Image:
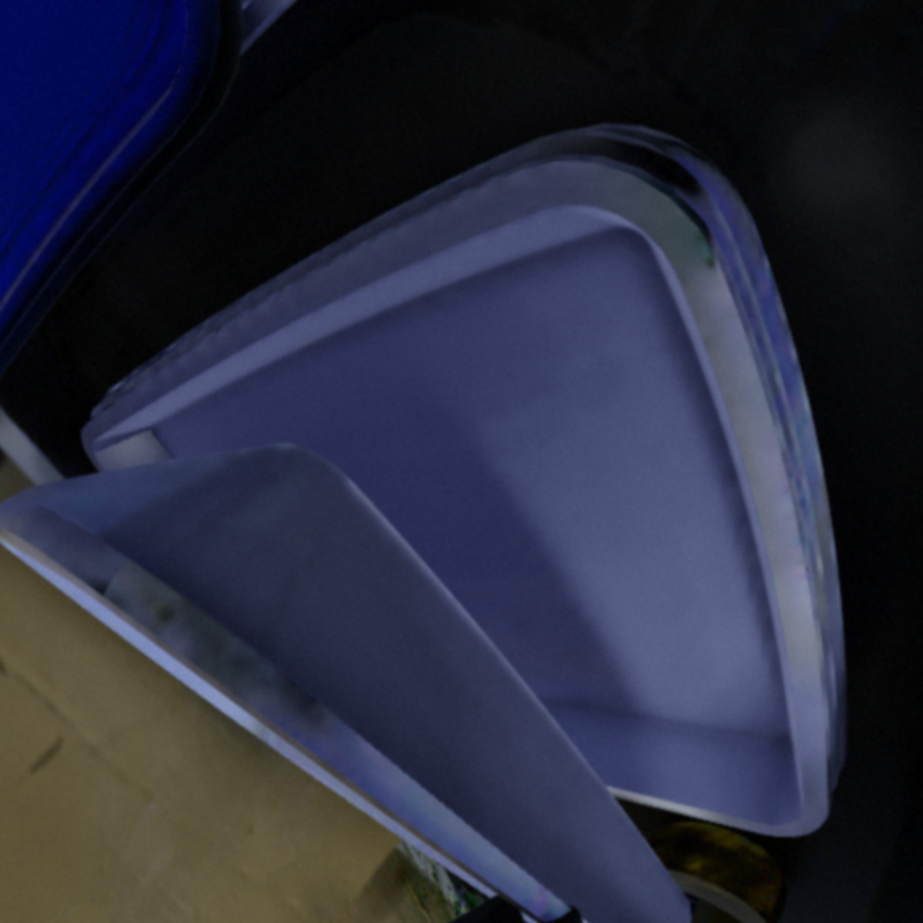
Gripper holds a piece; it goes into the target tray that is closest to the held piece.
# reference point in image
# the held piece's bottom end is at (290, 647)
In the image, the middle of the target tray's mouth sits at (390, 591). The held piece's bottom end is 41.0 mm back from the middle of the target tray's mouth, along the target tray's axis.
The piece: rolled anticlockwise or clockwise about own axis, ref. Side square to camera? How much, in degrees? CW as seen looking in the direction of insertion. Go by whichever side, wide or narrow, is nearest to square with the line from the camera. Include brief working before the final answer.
Across its leading end, its midline runs from (86, 472) to (431, 769)
Square to the camera, that would run from (86, 499) to (493, 796)
So it's rolled about 30° clockwise
Answer: 30 degrees clockwise
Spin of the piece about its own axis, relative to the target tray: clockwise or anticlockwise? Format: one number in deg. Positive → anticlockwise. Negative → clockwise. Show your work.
Across its leading end, its midline runs from (86, 472) to (431, 769)
Matched to the target tray, that would run from (85, 472) to (434, 770)
So it's rolled about 1° clockwise
Answer: -1
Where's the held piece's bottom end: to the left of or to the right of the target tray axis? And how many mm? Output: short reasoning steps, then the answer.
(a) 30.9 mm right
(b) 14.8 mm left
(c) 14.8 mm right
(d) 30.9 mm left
Leading end at (290, 647), target tray at (390, 591)
Gap along the axis ≈ 41.0 mm
Pushed straight in, it lands at (357, 569)
Its miss has a component of 39.7 px to the left
Scale that way ≈ 2.68 px/mm
Offset = 39.7 / 2.68 = 14.8 mm
Answer: b
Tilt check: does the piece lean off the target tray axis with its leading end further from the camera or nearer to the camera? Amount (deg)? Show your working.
If it were straight, the piece would be seen about 70° from end-on
It's seen about 82° from end-on
Its tail end leans 82 - 70 = 12° further from the camera, so its leading end points nearer to the camera
Answer: 12 degrees nearer
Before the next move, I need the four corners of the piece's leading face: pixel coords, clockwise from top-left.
(32, 484), (314, 431), (697, 909), (285, 691)
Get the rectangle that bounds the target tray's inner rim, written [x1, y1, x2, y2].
[92, 185, 804, 834]
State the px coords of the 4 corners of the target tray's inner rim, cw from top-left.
(92, 444), (638, 185), (804, 834), (315, 710)
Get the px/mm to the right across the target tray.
2.7
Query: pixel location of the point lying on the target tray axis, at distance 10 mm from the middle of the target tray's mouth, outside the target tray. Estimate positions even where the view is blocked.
(375, 610)
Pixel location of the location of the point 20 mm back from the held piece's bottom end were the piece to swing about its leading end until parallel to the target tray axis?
(255, 688)
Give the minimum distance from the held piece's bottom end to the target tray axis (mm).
15.1
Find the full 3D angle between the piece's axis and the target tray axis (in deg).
13
